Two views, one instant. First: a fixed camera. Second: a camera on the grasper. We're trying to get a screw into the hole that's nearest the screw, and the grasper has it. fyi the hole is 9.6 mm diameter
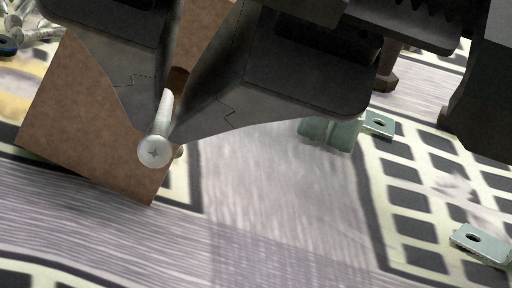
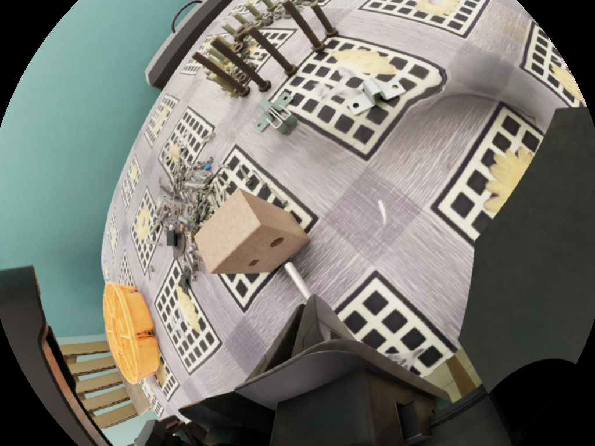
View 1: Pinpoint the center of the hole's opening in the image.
(176, 82)
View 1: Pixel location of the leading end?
(163, 96)
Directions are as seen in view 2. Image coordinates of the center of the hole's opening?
(277, 242)
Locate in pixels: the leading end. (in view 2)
(287, 264)
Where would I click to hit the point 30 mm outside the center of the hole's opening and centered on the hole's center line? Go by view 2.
(304, 283)
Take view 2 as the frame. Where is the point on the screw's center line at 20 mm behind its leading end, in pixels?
(306, 292)
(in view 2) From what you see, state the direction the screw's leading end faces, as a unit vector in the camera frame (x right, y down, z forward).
[-0.53, -0.70, 0.49]
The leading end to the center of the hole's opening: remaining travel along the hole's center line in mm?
15.1 mm
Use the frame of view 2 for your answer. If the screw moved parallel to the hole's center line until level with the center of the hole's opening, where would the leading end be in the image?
(274, 244)
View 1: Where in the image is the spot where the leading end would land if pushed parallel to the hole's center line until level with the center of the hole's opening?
(170, 77)
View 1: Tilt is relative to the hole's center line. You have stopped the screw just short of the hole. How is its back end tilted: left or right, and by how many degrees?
Right, 2.8°
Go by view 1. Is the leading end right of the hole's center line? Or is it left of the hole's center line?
Left
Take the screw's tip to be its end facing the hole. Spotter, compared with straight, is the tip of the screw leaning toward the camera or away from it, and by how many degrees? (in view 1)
Away from the camera, 5.3°
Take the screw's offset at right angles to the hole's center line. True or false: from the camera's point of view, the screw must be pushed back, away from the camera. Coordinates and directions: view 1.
True
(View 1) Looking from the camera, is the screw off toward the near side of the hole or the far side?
Near side
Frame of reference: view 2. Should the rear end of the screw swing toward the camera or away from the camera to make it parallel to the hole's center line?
Away
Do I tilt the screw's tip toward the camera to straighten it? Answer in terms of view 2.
Yes.
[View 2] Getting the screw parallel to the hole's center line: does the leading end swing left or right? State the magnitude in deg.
Left, 0.1 degrees
